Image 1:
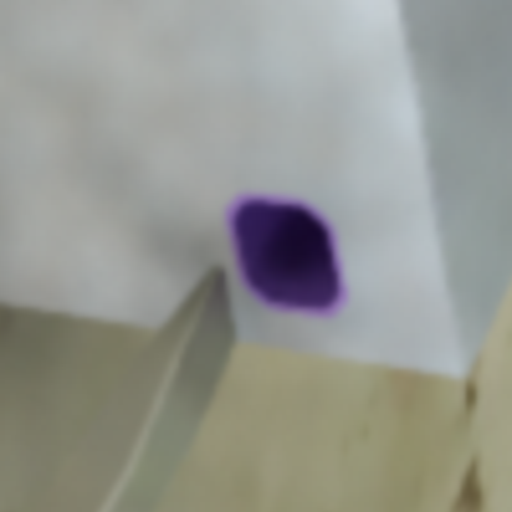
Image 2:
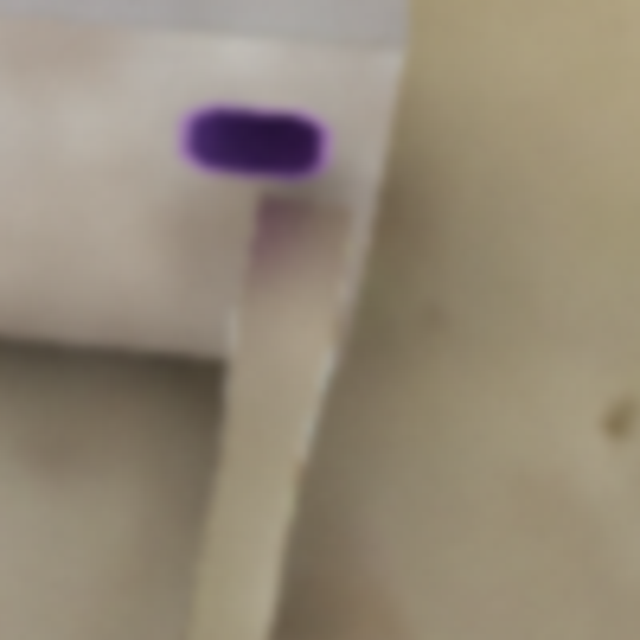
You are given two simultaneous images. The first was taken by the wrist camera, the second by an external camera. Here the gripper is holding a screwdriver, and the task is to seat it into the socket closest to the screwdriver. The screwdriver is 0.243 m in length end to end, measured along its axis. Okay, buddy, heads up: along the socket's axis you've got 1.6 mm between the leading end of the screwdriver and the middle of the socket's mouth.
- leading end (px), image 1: (225, 303)
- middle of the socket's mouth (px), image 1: (286, 255)
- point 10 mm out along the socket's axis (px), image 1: (239, 336)
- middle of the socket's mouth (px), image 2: (255, 143)
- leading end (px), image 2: (306, 204)
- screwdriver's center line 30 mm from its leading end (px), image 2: (248, 527)
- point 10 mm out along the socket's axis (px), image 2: (245, 246)
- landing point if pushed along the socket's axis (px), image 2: (307, 188)
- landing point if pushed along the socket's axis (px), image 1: (233, 290)
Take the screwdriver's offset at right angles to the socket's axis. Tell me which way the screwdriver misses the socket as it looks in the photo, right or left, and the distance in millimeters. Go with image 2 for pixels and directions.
Right, 4.6 millimeters
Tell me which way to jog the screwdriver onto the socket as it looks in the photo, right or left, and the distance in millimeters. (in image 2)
Left, 4.6 millimeters
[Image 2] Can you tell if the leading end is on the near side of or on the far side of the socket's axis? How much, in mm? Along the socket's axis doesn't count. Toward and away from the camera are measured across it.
far side, 5.7 mm
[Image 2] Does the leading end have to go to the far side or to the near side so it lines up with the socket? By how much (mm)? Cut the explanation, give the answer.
near side, 5.7 mm
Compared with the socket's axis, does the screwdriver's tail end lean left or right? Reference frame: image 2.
left
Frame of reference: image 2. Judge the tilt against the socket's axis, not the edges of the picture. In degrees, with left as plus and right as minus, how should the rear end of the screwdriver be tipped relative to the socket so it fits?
-5°
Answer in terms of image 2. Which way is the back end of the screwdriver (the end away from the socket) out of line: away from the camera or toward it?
Toward it
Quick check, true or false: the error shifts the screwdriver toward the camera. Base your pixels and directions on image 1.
False
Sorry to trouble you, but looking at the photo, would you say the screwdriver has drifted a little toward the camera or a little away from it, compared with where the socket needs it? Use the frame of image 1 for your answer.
away
